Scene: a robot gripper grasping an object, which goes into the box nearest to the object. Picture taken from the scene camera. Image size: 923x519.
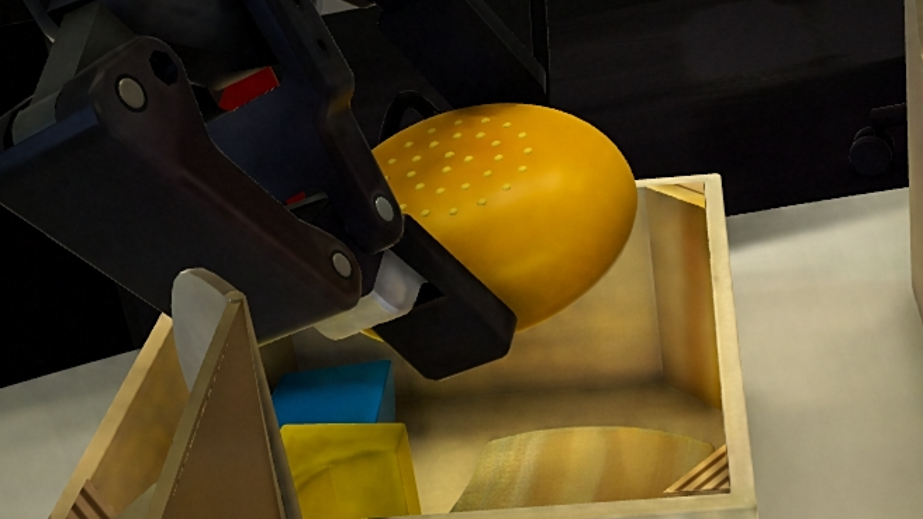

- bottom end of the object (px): x=480, y=237

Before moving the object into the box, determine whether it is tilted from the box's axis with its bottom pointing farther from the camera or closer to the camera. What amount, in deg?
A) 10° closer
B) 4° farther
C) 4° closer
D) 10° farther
D

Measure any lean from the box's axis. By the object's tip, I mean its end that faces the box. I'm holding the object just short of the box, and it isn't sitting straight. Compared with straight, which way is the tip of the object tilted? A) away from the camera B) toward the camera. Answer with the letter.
A

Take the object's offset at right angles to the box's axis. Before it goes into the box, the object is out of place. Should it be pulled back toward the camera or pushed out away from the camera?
Pulled back

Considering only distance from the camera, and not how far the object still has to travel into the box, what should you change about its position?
Move it closer to the camera

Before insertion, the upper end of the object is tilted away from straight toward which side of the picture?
Left

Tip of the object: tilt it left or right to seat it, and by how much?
Left by 8°
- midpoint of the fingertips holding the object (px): x=518, y=233
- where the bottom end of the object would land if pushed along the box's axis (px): x=490, y=301
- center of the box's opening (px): x=432, y=331
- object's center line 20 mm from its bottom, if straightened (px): x=467, y=155
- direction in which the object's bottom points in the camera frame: [0.20, 0.80, 0.57]
